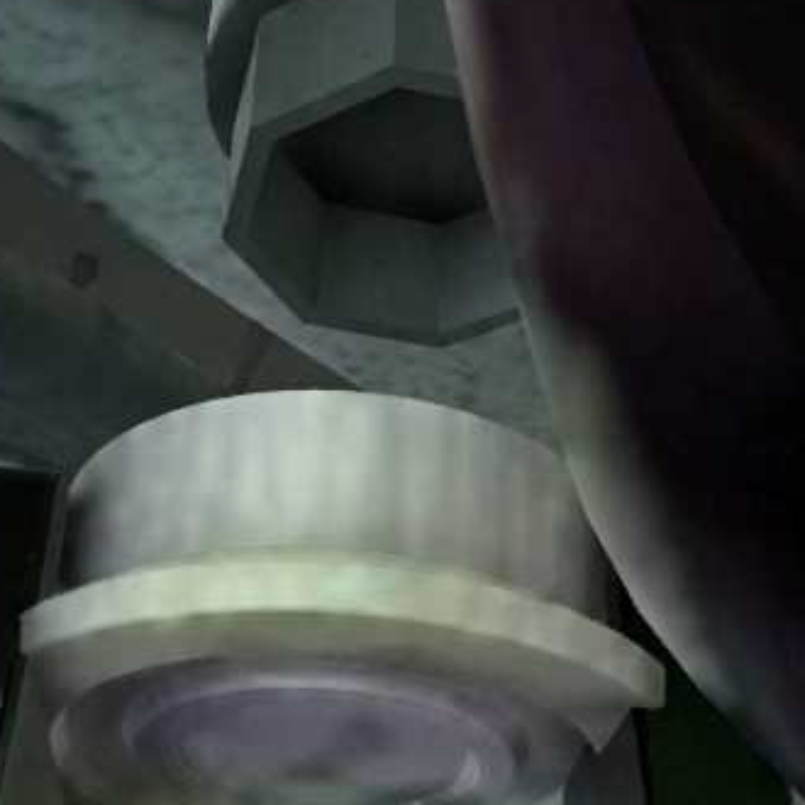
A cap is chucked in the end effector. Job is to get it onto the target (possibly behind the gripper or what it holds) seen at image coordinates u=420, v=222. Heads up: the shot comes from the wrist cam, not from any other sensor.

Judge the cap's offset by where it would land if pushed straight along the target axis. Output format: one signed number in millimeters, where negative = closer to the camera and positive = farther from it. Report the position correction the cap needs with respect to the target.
-1.7
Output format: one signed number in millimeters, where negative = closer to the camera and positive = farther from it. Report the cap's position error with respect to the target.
1.7
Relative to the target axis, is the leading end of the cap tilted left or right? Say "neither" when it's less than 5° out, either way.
neither
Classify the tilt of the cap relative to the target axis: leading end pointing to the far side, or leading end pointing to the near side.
Near side
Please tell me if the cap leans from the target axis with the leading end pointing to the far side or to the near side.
Near side
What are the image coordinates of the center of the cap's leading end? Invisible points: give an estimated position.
[335, 540]
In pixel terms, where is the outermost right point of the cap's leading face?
[612, 551]
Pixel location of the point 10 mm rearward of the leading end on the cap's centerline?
[326, 715]
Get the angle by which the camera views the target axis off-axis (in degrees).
47°
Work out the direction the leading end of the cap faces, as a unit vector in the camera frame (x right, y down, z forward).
[0.06, -0.86, 0.51]
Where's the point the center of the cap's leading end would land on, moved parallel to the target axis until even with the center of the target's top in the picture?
[351, 240]
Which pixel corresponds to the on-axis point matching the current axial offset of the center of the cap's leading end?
[413, 525]
